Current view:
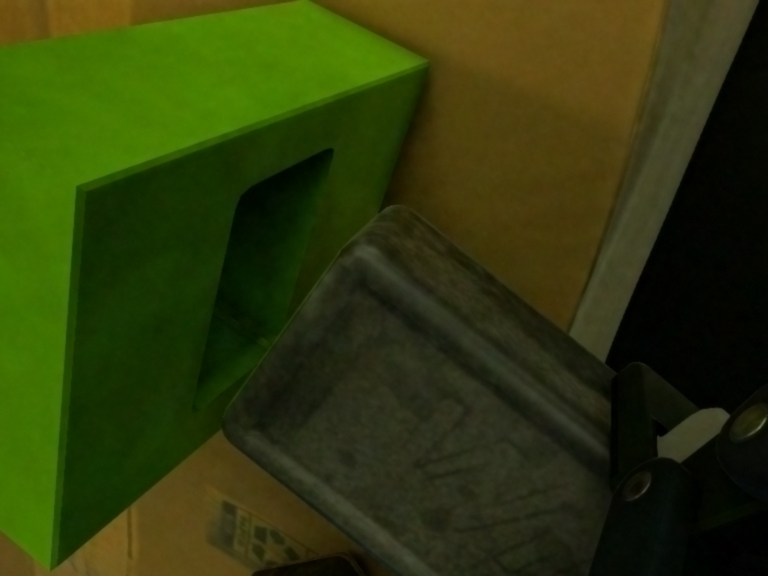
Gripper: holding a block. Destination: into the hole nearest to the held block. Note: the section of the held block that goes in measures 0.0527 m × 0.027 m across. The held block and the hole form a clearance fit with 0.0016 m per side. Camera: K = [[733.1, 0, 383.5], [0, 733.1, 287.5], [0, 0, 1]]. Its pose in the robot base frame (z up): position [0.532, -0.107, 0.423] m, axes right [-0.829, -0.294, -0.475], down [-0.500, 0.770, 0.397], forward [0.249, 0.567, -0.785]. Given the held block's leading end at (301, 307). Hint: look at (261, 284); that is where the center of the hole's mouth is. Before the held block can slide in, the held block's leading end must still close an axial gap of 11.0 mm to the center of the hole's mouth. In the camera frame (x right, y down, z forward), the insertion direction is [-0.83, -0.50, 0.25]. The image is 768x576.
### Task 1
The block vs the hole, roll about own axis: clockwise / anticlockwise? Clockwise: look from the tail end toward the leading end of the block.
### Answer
clockwise

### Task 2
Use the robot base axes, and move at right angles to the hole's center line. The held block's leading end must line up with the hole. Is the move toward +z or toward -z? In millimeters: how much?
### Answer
-z, 2.3 mm

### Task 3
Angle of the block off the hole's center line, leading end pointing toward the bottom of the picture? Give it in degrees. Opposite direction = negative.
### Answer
-6

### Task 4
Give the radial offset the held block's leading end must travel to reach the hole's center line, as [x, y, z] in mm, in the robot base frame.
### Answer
[0.0, 2.5, -2.3]

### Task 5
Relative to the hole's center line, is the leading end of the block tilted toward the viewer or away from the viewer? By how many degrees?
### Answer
toward, 16°

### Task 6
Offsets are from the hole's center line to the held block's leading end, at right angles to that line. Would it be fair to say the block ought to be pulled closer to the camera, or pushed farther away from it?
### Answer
pushed

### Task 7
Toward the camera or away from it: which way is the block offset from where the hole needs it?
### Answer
Toward

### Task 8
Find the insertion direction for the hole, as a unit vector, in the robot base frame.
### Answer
[1.00, 0.00, 0.00]

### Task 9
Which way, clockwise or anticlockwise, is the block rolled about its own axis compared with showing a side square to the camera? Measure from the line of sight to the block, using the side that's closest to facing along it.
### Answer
anticlockwise

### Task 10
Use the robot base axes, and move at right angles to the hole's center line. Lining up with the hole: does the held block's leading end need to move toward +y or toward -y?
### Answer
+y

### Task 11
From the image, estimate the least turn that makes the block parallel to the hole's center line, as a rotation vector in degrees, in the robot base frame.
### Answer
[0, 8, 15]
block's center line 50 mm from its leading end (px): (502, 469)
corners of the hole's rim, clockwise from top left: (239, 189), (336, 144), (276, 350), (189, 417)
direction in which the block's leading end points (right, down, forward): [-0.78, -0.63, -0.02]
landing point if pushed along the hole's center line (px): (256, 279)
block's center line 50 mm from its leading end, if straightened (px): (529, 452)
